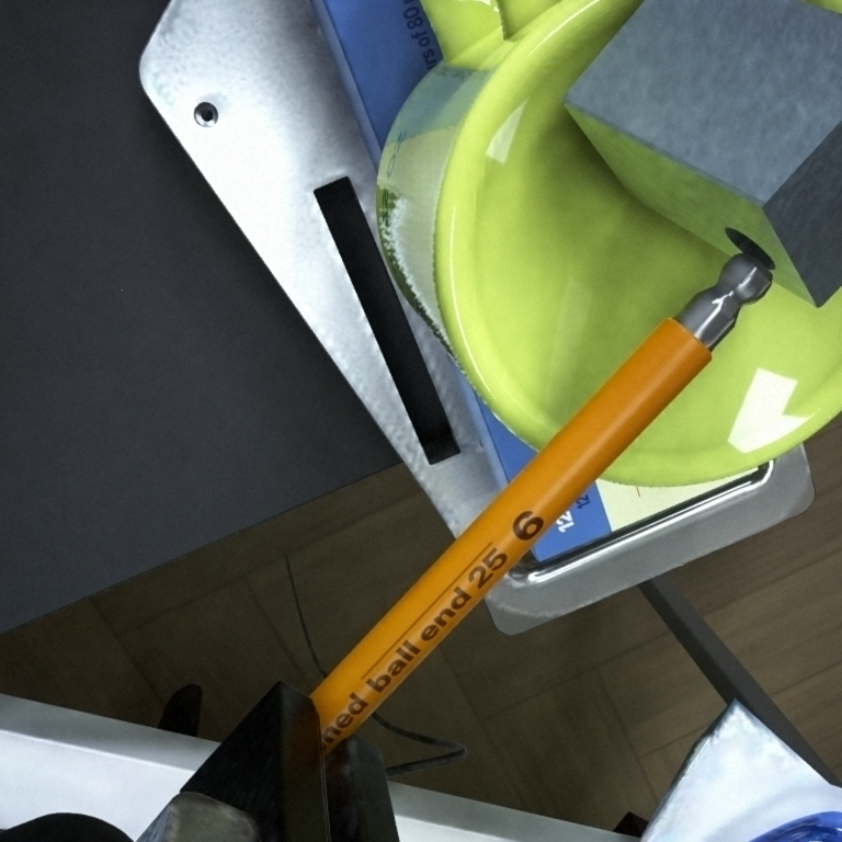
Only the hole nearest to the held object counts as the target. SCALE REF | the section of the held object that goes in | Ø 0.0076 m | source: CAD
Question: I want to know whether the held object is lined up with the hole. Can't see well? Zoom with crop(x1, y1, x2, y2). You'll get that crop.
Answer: crop(532, 110, 842, 420)
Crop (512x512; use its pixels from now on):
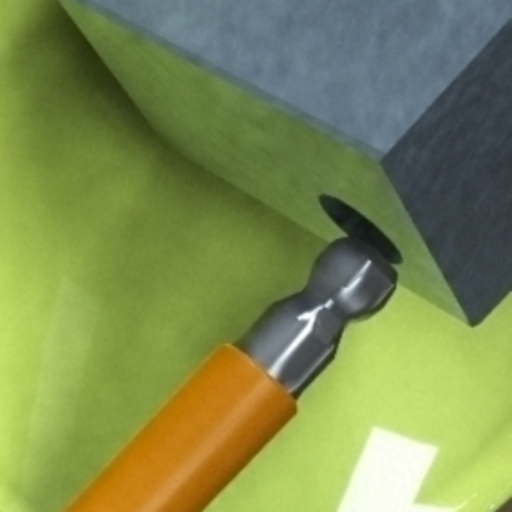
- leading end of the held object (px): (374, 256)
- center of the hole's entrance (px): (360, 229)
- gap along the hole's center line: 2 mm
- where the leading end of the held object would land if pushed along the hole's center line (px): (398, 231)
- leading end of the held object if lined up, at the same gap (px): (338, 253)
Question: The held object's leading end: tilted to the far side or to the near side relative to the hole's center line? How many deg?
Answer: 0°
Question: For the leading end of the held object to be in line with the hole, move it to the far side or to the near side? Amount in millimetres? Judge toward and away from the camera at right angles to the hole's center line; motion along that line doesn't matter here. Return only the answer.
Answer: 7 mm to the far side
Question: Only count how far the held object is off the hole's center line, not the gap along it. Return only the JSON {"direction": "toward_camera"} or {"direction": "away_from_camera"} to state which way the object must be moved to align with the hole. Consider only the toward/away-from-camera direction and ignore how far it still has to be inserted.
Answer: {"direction": "away_from_camera"}
